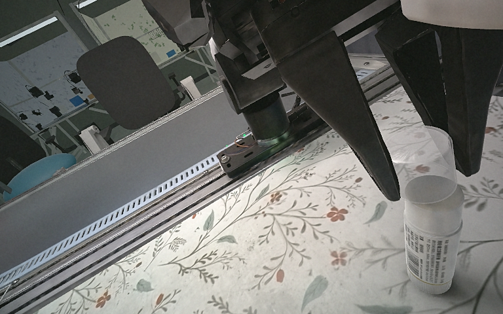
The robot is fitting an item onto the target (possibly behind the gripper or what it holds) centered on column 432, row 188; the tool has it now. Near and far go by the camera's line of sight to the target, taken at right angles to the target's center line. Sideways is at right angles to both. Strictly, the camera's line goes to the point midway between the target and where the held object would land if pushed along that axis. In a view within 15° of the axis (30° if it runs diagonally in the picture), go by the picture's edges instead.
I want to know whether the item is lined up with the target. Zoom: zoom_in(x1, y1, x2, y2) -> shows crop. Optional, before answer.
zoom_in(360, 100, 480, 220)
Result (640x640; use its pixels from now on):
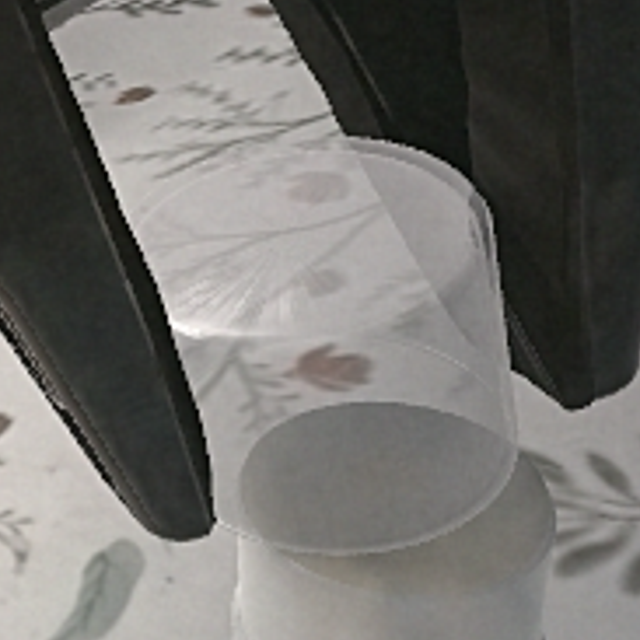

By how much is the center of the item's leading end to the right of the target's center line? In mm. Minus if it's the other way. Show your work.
Bottom at (324, 436), target at (388, 470)
Gap along the axis ≈ 6.7 mm
Pushed straight on, it lands at (324, 485)
Its miss has a component of 63.5 px left
Scale that way ≈ 13.69 px/mm
Offset = 63.5 / 13.69 = 4.6 mm
=> -4.6

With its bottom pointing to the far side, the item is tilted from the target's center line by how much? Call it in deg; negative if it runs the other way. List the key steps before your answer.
If it were straight, the item would be seen about 44° from end-on
It's seen about 40° from end-on
Its tail end leans 44 - 40 = 4° to the near side, so its bottom points to the far side
=> 4

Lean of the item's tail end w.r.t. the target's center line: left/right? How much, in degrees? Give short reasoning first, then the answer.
Bottom at (324, 436)
20 mm back along its center line: (291, 280)
If it were straight, that would be at (326, 267)
The difference has a component of 34.4 px left
At about 15.16 px/mm, that's 34.4 / 15.16 = 2.3 mm
Its tail end leans asin(2.3 / 20) = 7° that way, so its bottom points right
=> Left, 7 degrees

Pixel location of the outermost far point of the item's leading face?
(328, 331)

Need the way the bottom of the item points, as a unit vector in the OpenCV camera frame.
[0.52, 0.69, 0.50]
